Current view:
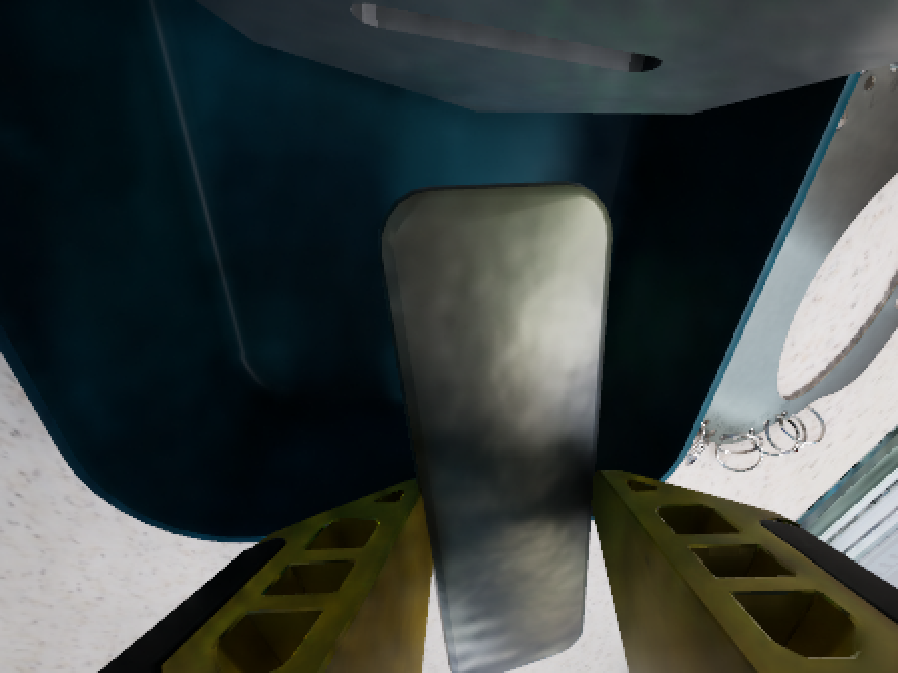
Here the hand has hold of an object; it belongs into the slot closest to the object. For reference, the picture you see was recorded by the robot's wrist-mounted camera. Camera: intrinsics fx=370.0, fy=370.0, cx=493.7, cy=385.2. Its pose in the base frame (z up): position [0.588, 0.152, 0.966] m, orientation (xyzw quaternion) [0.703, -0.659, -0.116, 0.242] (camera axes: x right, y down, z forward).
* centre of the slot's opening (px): (513, 42)
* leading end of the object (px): (498, 183)
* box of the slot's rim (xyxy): [351, 4, 660, 72]
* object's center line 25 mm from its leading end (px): (504, 325)
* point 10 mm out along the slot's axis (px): (505, 123)
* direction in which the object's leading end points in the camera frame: [-0.05, -0.91, -0.41]
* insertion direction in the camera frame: [0.11, -0.87, -0.48]
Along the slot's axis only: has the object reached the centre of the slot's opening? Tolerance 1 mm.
no
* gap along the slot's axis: 18.7 mm
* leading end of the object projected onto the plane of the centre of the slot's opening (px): (512, 41)
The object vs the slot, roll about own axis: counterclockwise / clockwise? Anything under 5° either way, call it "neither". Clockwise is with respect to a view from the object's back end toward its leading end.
clockwise
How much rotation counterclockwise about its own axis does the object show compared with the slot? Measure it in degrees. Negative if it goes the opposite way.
-8
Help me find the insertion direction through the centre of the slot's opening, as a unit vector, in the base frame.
[1.00, 0.00, 0.00]
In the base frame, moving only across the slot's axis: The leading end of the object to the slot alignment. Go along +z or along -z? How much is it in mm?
0.2 mm -z
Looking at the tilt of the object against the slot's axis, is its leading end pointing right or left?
left
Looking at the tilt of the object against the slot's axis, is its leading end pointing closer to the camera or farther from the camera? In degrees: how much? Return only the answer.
4° farther
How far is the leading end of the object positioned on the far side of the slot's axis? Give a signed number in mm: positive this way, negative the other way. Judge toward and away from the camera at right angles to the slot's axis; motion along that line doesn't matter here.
-0.3
